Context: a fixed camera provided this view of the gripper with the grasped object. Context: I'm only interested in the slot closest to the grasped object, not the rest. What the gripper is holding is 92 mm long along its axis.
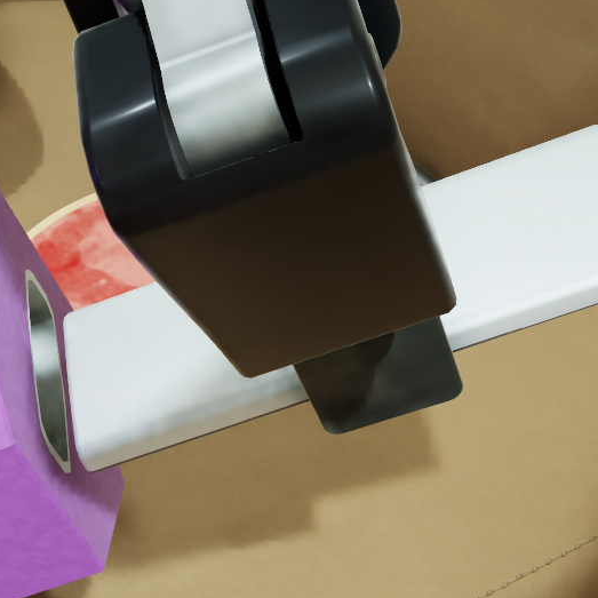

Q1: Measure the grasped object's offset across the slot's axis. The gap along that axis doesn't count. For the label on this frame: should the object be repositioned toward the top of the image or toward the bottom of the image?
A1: Top
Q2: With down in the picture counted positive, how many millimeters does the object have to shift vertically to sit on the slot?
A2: -5.3 mm
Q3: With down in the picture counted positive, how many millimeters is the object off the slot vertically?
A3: 5.3 mm
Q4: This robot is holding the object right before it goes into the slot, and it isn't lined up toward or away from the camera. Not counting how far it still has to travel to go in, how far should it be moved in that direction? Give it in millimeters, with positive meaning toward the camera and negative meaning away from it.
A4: -10.3 mm
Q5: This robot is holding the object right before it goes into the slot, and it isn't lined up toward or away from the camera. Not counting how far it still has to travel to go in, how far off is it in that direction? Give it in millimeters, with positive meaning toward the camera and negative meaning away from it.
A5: +10.3 mm
